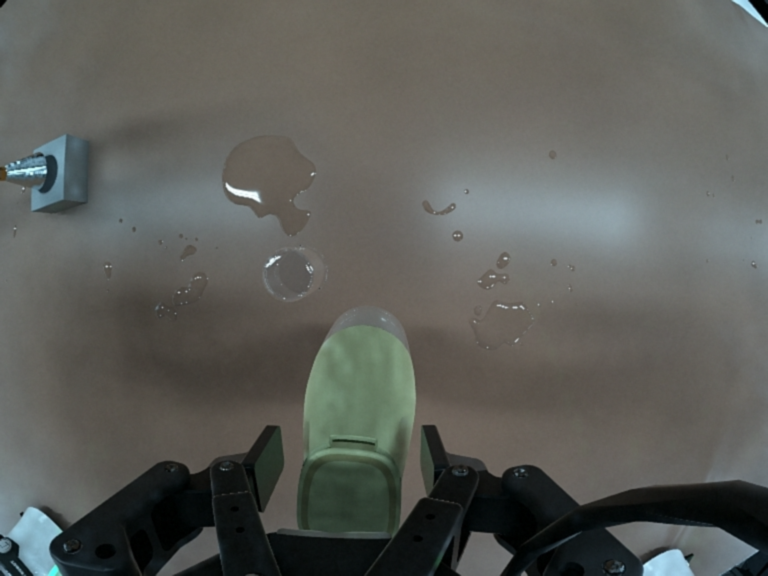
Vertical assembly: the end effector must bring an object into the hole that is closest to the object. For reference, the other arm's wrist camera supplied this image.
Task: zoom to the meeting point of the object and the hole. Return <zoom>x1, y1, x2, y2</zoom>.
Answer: <zoom>0, 120, 100, 220</zoom>
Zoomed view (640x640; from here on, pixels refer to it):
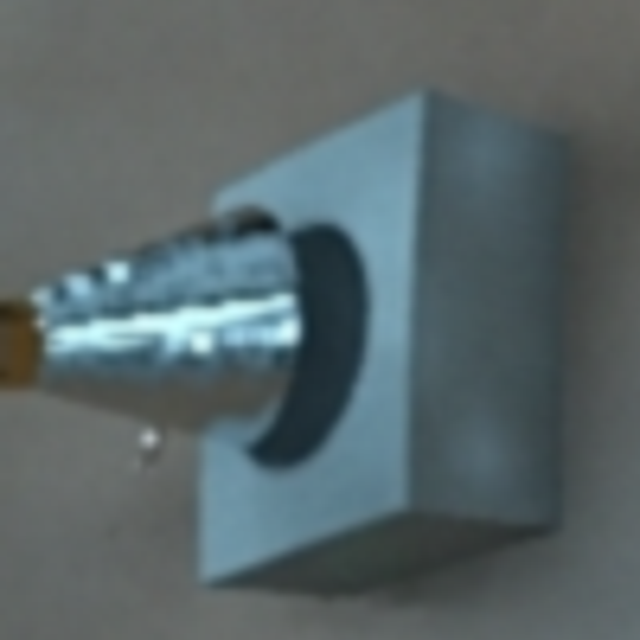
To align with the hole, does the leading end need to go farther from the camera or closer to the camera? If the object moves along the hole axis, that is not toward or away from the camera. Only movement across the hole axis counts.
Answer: closer
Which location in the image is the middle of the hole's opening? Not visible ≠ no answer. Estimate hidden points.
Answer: (296, 346)
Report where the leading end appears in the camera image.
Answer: (243, 325)
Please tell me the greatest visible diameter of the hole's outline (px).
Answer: 251 px
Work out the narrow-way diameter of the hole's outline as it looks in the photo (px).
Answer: 129 px
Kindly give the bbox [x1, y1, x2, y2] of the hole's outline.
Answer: [229, 223, 368, 470]
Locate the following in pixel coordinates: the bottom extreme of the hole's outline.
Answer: (270, 469)
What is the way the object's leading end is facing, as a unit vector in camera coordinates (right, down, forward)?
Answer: [0.12, -0.26, 0.96]
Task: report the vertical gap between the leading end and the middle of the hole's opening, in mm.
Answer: 6.2 mm
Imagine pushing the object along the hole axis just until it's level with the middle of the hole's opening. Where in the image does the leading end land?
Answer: (266, 330)
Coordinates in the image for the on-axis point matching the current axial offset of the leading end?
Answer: (273, 342)
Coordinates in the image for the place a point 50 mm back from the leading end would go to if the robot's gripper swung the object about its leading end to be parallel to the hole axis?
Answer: (44, 288)
